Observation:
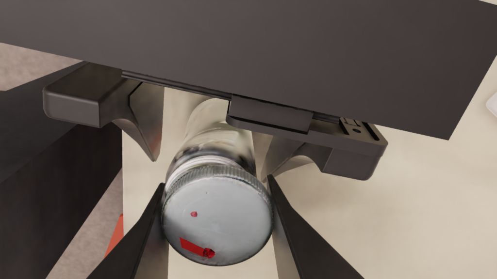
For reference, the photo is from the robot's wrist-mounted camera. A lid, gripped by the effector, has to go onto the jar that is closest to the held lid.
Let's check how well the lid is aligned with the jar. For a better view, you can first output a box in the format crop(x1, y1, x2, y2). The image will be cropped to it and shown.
crop(130, 79, 330, 279)
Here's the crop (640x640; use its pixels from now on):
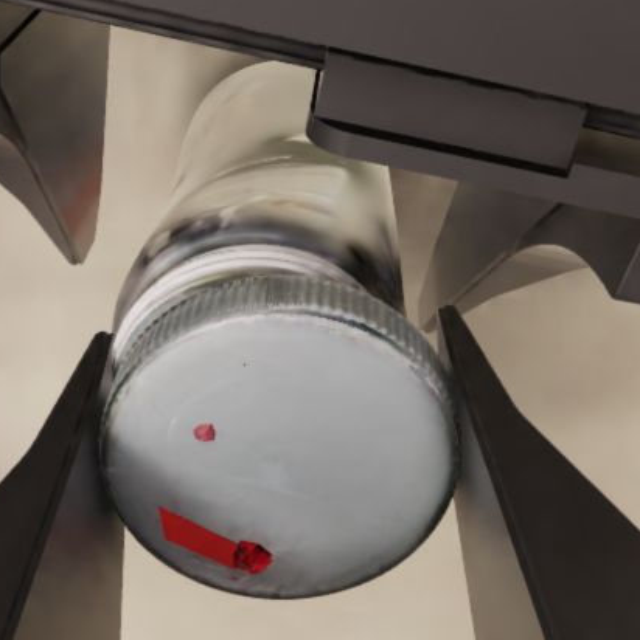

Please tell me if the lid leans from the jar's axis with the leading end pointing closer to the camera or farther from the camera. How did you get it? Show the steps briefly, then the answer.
If it were straight, the lid would be seen about 35° from end-on
It's seen about 37° from end-on
Its back end leans 37 - 35 = 2° farther from the camera, so its leading end points closer to the camera
Answer: Closer

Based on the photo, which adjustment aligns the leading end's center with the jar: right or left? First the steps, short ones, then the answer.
Leading end at [284, 423], jar at [254, 401]
Gap along the axis ≈ 3.8 mm
Pushed straight on, it lands at [285, 409]
Its miss has a component of 31.8 px right
Scale that way ≈ 6.46 px/mm
Offset = 31.8 / 6.46 = 4.9 mm
Answer: Left

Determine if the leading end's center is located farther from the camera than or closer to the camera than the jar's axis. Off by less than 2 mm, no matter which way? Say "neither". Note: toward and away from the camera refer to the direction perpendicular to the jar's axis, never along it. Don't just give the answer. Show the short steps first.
Leading end at [284, 423], jar at [254, 401]
Gap along the axis ≈ 3.8 mm
Pushed straight on, it lands at [285, 409]
Its miss has a component of 4.8 px farther from the camera
Scale that way ≈ 5.46 px/mm
Offset = 4.8 / 5.46 = 0.9 mm
Answer: neither

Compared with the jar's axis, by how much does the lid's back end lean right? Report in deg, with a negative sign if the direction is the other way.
0

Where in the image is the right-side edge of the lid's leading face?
[455, 438]

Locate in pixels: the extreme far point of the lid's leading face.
[269, 555]

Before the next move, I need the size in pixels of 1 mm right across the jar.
6.5

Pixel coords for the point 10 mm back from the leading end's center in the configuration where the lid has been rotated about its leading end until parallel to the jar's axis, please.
[281, 463]

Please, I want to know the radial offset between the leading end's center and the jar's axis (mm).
5.0
